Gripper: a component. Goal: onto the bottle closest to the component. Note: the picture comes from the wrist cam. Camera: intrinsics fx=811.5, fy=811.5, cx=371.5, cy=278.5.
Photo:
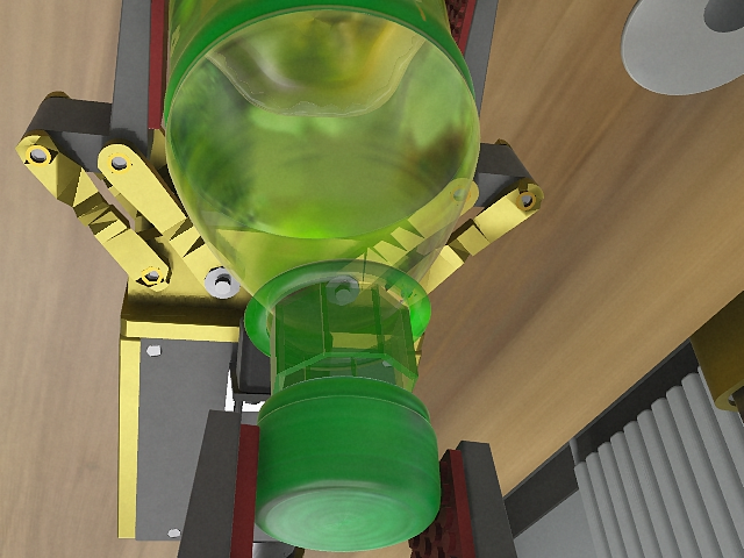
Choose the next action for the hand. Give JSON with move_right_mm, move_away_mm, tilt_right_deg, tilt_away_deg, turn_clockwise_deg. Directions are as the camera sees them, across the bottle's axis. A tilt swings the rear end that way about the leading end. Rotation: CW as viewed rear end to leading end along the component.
{"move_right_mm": 0.4, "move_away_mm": -3.5, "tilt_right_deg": 4, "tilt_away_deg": 1, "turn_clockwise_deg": 0}

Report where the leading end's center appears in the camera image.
(344, 420)

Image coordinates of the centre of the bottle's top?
(344, 390)

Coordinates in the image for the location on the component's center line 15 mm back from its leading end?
(343, 508)

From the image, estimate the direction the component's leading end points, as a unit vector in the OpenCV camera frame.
[-0.01, -0.78, 0.63]

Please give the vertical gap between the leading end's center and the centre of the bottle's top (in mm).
3.5 mm

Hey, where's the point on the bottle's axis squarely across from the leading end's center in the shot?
(345, 410)

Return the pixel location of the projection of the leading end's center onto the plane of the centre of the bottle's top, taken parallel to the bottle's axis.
(342, 401)

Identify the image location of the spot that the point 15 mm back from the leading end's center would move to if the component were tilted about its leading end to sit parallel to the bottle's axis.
(350, 509)
